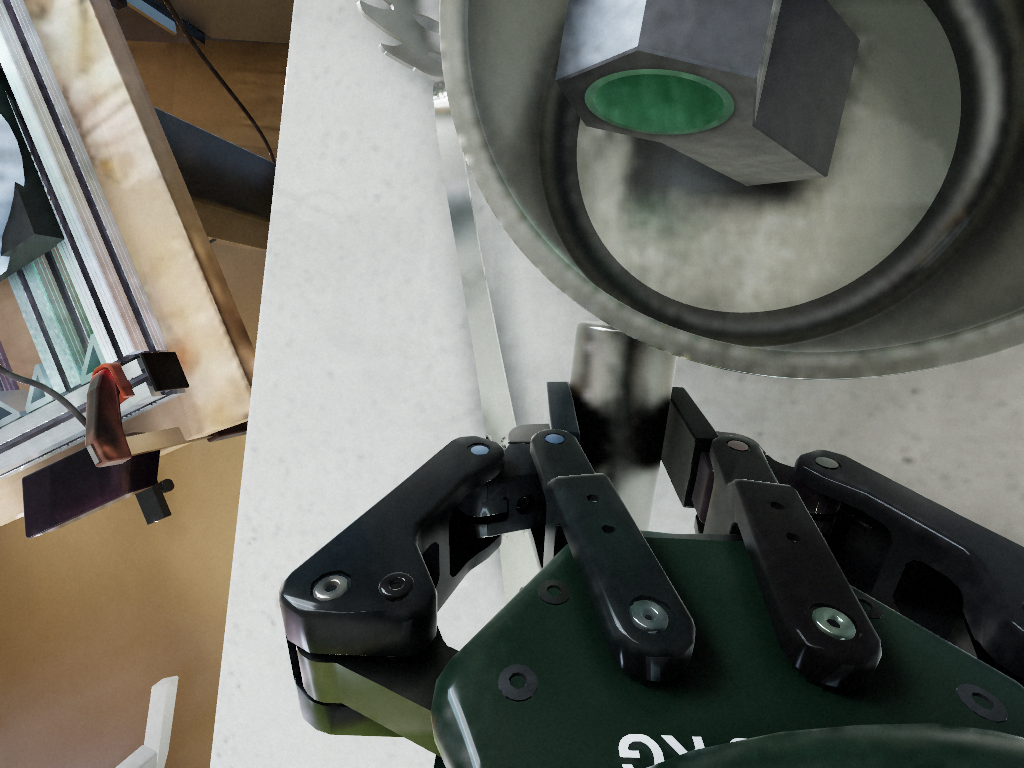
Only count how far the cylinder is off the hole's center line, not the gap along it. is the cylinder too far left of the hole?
no
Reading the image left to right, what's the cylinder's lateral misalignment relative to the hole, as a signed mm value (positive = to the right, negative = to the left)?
+4.1 mm
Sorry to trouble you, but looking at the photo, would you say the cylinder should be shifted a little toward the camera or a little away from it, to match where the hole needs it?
toward
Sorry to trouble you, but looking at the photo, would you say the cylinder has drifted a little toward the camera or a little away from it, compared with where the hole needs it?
away
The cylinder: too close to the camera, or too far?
Too far
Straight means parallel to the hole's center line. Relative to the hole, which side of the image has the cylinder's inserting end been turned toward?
Left
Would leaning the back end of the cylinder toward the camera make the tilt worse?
No
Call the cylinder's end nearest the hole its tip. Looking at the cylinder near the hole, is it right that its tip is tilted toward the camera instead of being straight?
Yes
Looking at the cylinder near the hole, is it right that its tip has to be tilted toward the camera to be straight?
No
